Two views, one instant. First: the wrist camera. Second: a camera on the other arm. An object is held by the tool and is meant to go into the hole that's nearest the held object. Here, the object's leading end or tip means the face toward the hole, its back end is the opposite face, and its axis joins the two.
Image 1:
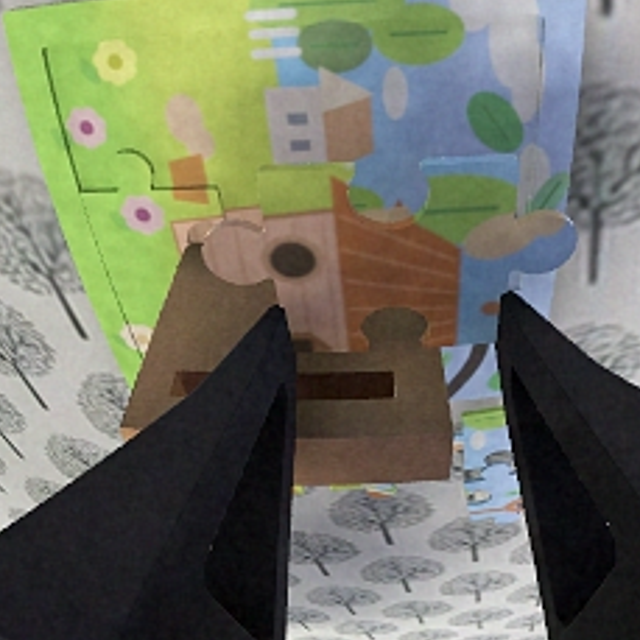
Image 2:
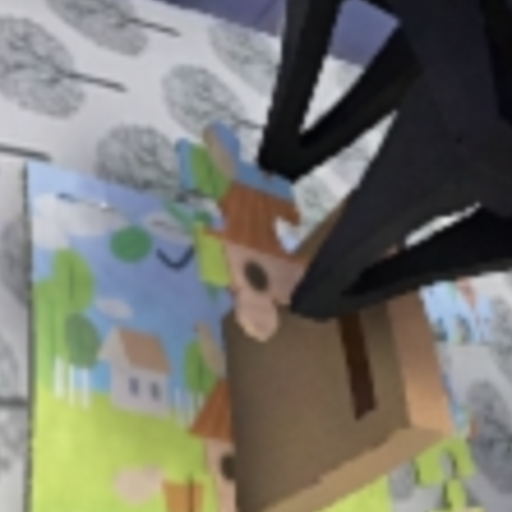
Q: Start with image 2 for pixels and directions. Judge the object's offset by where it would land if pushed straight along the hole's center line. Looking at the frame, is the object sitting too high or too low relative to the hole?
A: Too high

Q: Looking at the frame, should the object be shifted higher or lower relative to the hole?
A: Lower

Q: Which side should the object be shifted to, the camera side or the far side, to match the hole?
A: The camera side, 17.6 mm.

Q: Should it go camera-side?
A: Yes.

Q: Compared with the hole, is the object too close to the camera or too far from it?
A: Too far
